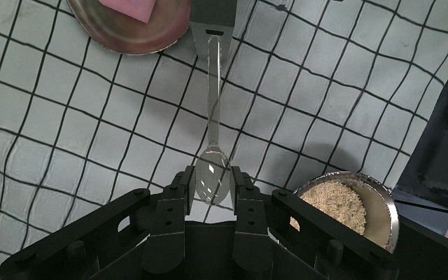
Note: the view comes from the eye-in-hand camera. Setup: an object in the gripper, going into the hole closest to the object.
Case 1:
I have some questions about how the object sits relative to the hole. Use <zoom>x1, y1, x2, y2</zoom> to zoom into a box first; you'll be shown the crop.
<zoom>170, 20, 270, 120</zoom>
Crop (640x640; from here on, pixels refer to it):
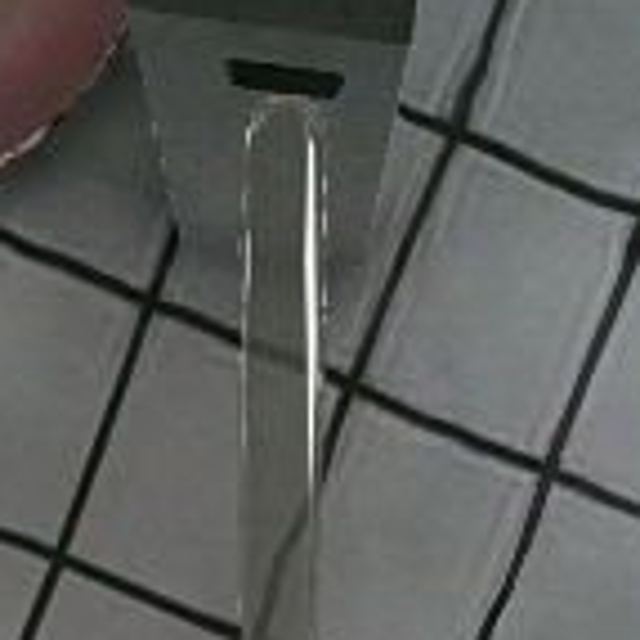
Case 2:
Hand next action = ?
Swing the object's tail end 5° left, pivoting on its leading end. Move the object 3.1 mm to the far side. Then push it straight in.
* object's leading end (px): [286, 98]
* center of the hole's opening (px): [283, 79]
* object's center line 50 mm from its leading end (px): [279, 526]
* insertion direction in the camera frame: [0.10, -0.99, -0.09]
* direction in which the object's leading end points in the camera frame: [0.02, -0.99, -0.11]
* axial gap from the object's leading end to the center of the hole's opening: 3.4 mm
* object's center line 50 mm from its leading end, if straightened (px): [245, 523]
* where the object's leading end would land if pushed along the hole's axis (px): [289, 68]
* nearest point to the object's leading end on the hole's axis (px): [281, 109]
